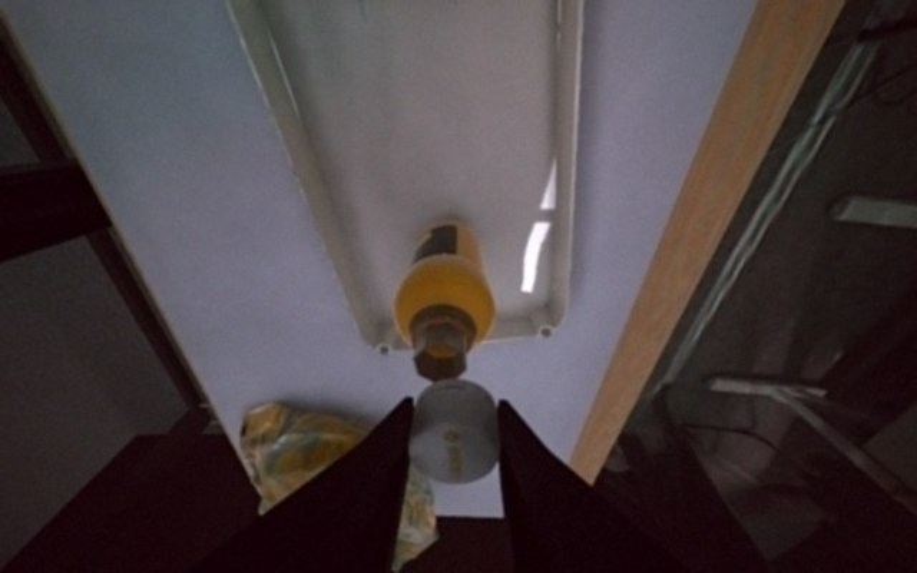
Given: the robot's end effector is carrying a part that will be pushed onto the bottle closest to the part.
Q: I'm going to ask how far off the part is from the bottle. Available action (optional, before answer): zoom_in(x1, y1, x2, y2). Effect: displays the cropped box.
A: zoom_in(350, 270, 580, 500)
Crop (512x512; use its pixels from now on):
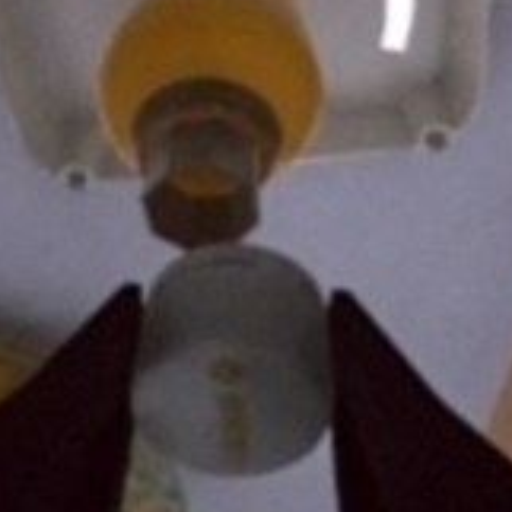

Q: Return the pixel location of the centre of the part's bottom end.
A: (235, 312)

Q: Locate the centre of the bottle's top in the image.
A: (201, 211)

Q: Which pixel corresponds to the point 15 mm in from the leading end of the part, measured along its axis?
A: (232, 391)

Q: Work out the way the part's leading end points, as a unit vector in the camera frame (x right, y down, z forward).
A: [0.02, -0.42, 0.91]

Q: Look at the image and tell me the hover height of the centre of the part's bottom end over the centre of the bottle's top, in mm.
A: 27.3 mm

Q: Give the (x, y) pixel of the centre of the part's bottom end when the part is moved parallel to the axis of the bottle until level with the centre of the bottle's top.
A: (237, 199)

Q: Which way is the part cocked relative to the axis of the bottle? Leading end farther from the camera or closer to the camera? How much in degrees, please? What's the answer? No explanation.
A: farther, 5.5°

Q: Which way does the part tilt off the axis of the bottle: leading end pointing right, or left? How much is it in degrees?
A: right, 1.2°

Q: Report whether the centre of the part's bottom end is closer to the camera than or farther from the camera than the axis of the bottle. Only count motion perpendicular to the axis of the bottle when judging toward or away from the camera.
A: closer

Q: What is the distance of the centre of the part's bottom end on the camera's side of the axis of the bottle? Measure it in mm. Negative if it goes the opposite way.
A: 3.9

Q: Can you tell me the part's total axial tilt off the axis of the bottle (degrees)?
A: 5.6°
